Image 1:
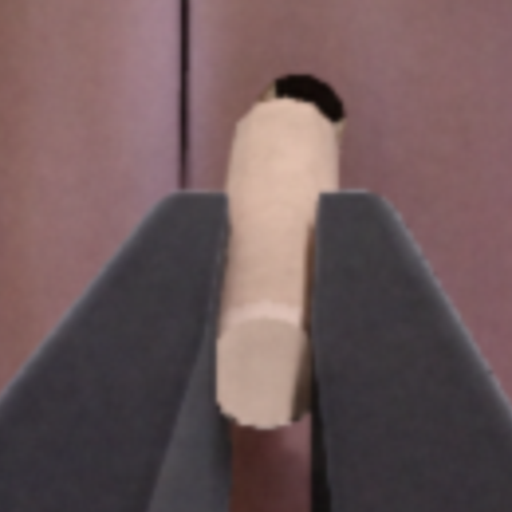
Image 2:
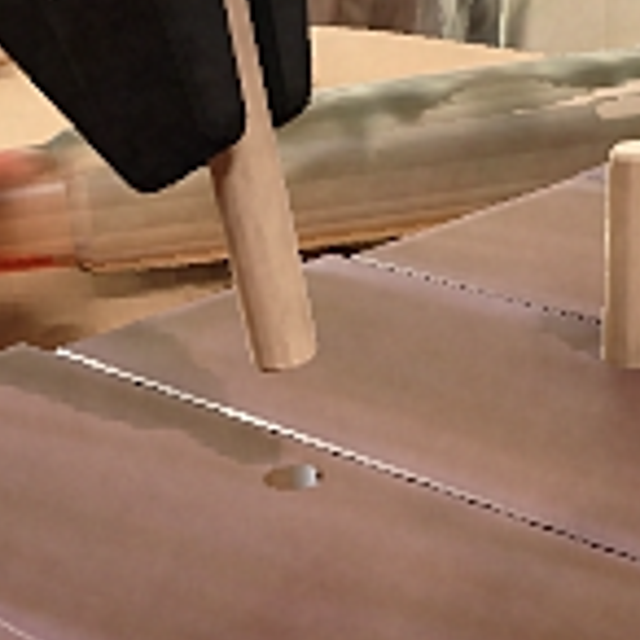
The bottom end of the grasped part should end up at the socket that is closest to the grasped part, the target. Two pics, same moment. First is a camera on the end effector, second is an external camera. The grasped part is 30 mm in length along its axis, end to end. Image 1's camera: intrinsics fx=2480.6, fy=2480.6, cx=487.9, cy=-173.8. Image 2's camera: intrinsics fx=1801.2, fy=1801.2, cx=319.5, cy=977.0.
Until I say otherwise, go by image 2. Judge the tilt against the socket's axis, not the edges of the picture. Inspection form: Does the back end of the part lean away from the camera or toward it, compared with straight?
The back end leans 2° away from the camera.

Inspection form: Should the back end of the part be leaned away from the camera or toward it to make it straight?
The back end should be leaned 2° toward the camera.

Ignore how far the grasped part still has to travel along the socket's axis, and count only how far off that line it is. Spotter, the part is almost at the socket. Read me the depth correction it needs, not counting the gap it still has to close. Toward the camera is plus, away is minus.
-0.8 mm

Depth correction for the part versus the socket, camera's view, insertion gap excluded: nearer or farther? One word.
farther

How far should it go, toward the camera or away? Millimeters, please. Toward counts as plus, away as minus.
-0.8 mm

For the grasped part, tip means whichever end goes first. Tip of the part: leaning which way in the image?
Right

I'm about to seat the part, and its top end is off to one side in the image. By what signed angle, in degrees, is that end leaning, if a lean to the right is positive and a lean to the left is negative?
-7°

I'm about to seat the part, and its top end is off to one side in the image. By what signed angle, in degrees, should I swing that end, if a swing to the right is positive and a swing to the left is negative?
7°
